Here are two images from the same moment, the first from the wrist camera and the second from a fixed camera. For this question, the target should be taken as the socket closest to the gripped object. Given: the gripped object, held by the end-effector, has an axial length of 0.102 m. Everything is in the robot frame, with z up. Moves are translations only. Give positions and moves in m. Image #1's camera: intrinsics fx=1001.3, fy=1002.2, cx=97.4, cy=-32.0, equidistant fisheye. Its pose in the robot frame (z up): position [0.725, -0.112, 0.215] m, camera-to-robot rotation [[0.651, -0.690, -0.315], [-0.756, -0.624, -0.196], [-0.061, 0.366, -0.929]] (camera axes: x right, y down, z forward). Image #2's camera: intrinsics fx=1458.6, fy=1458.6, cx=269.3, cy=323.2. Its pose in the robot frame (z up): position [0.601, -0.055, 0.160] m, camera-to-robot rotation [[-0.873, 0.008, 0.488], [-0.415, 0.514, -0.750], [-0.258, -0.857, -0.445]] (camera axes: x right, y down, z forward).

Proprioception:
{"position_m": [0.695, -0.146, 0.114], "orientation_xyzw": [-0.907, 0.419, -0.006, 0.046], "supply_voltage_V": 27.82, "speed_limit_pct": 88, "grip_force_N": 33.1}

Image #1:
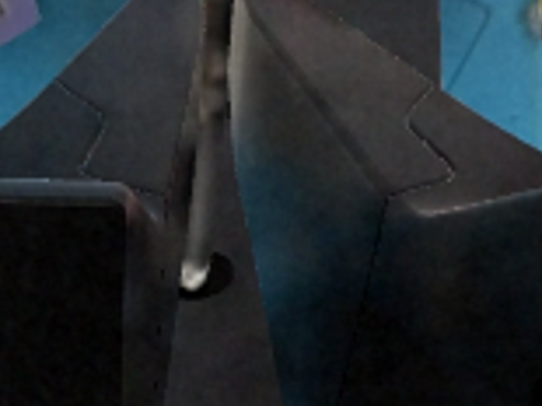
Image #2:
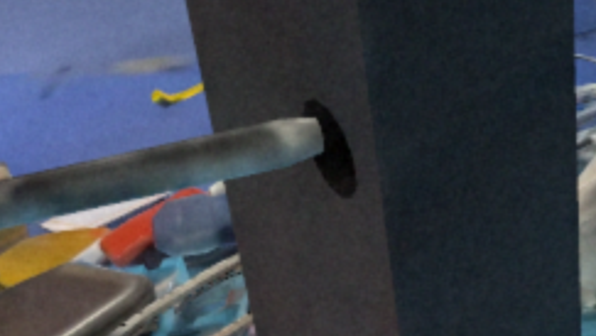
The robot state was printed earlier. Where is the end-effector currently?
[0.695, -0.146, 0.114]

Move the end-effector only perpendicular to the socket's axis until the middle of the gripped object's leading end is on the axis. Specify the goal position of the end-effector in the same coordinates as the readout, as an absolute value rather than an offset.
[0.696, -0.146, 0.112]
